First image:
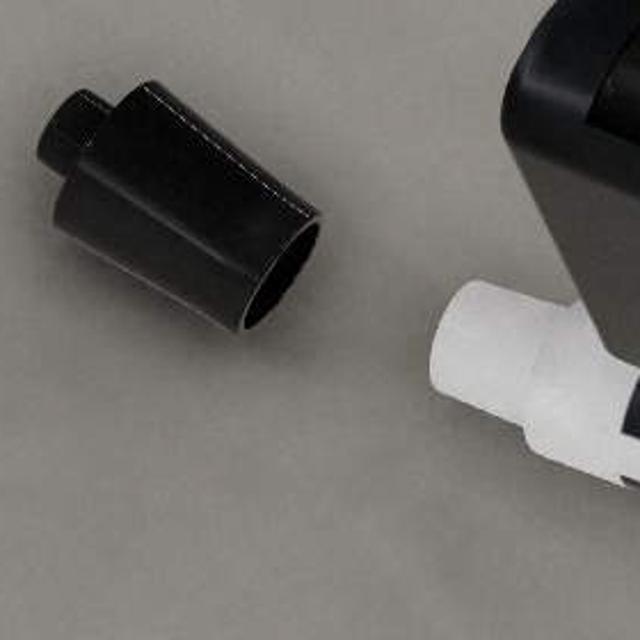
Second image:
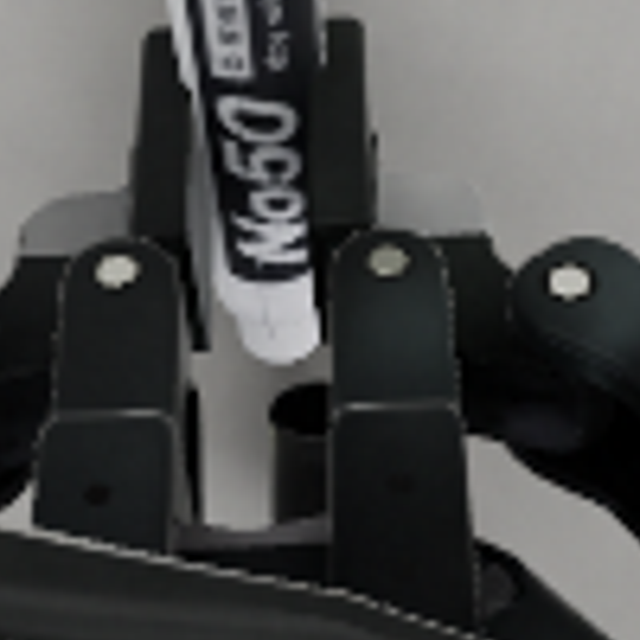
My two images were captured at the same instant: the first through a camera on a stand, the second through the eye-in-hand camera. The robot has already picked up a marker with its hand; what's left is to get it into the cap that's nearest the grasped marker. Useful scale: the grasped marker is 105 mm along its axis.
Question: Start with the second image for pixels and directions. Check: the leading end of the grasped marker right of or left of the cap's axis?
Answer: Left
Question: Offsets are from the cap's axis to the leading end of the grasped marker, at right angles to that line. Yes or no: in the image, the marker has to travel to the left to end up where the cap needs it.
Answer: No
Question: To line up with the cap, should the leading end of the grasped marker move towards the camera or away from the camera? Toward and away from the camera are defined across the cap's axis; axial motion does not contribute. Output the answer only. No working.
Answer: Away
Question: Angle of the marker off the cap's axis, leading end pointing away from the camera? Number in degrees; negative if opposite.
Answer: 19.4
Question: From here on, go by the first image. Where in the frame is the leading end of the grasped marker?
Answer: (459, 336)
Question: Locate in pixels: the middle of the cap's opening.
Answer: (281, 276)
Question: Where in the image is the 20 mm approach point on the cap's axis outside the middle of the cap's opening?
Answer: (440, 385)
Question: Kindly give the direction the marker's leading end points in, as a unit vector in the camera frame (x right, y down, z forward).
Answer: [-0.85, -0.32, 0.42]
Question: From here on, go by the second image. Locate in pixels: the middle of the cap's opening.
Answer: (317, 409)
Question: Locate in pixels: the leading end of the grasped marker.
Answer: (281, 329)
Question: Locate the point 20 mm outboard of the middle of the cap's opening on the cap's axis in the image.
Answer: (308, 308)
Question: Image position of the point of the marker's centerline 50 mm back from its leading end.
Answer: (255, 103)
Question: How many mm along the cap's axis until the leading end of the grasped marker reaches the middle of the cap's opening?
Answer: 18.7 mm
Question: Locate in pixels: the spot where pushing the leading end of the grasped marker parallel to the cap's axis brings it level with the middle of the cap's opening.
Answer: (291, 423)
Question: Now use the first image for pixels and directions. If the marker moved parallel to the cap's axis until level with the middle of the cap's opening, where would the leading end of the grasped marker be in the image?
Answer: (311, 234)
